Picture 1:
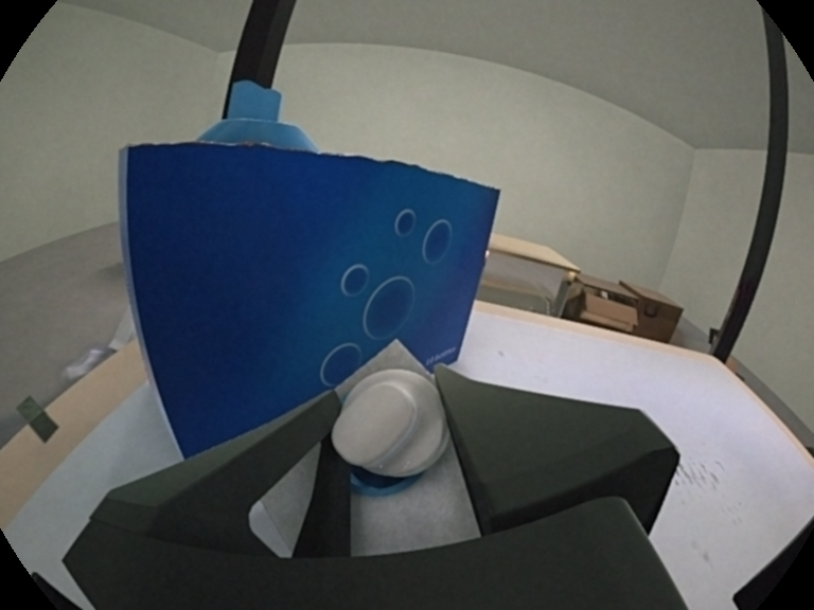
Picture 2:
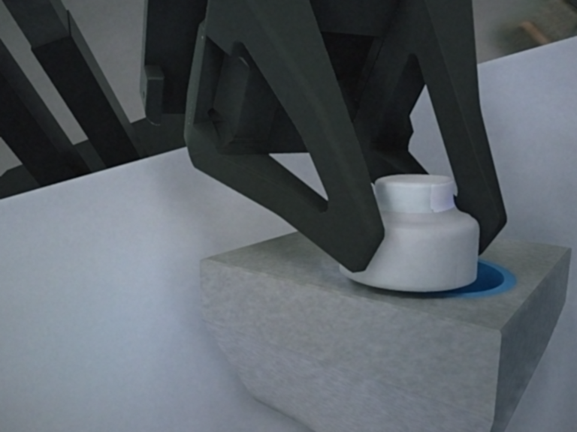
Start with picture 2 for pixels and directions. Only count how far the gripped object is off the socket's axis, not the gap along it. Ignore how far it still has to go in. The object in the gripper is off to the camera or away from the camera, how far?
To the camera, 7.3 mm.
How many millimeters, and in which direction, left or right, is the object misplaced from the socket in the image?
6.3 mm, left
